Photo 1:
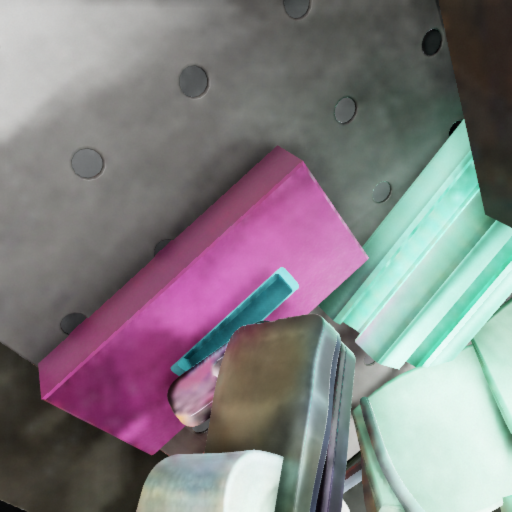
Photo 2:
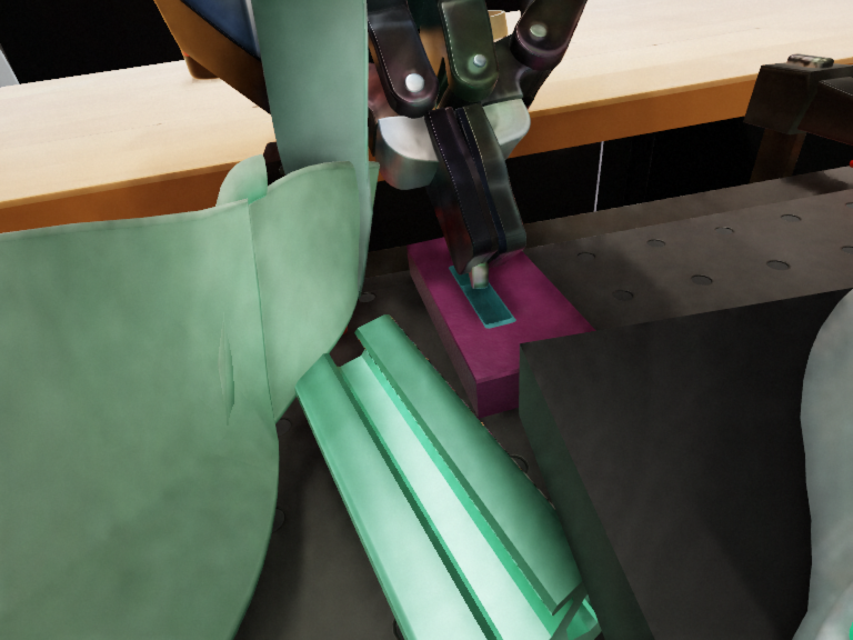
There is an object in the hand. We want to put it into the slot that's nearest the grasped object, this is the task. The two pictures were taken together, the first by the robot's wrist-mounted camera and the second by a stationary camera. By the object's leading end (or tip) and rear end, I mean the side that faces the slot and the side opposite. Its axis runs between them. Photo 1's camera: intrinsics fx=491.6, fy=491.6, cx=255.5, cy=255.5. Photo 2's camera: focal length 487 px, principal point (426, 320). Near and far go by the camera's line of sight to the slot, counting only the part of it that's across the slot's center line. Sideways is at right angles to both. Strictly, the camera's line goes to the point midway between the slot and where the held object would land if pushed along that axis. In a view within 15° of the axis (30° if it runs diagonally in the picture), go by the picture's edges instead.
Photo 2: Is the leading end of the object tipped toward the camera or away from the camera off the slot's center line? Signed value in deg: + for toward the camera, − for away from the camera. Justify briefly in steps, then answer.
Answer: If it were straight, the object would be seen about 59° from end-on
It's seen about 57° from end-on
Its rear end leans 59 - 57 = 2° toward the camera, so its leading end points away from the camera
Answer: -2

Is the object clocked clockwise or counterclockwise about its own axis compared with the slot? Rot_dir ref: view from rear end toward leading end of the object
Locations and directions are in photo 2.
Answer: clockwise

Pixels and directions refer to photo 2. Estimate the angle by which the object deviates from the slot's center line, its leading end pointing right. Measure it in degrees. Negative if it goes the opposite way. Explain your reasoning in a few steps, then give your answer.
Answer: Leading end at (474, 266)
10 mm back along its center line: (474, 236)
If it were straight, that would be at (472, 235)
The difference has a component of 1.4 px right
At about 3.66 px/mm, that's 1.4 / 3.66 = 0.4 mm
Its rear end leans asin(0.4 / 10) = 2° that way, so its leading end points left
Answer: -2

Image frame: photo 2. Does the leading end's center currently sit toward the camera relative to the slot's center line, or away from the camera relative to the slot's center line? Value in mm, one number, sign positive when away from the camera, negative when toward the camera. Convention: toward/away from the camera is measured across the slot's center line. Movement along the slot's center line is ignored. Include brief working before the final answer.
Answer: Photo 2: leading end at (474, 266), slot at (479, 291)
Photo 1: leading end at (218, 355), slot at (236, 326)
Let g be the gap along the axis, d the offset away from photo 2's camera, and s the offset to the right in photo 2
s ≈ -1.0 mm
In photo 2 it looks 7.2 mm out along the axis: 0.83 g + 0.55 d = 7.2
In photo 1 it looks -6.6 mm across the axis (right is positive): -0.99 d + 0.12 s = -6.6
Solving: g = 4.3 mm, d = 6.5 mm
Answer: 6.5

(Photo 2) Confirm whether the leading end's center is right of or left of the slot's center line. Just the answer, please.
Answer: left

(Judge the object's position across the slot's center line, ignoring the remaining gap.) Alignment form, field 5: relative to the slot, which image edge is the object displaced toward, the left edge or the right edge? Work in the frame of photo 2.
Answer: Left edge
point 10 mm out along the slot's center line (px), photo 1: (254, 353)
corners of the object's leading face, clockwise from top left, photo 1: (164, 384), (261, 315), (268, 328), (174, 396)
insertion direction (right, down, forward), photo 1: [-0.41, -0.45, 0.79]
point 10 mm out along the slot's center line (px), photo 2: (477, 260)
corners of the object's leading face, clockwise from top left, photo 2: (462, 244), (476, 243), (488, 291), (472, 293)
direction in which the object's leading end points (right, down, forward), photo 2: [0.07, 0.77, 0.63]
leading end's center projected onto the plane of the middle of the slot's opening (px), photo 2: (475, 279)
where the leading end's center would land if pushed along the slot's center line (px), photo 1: (211, 343)

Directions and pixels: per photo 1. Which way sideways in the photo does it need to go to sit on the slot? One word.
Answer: right

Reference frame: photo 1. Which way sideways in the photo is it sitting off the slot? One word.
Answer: left
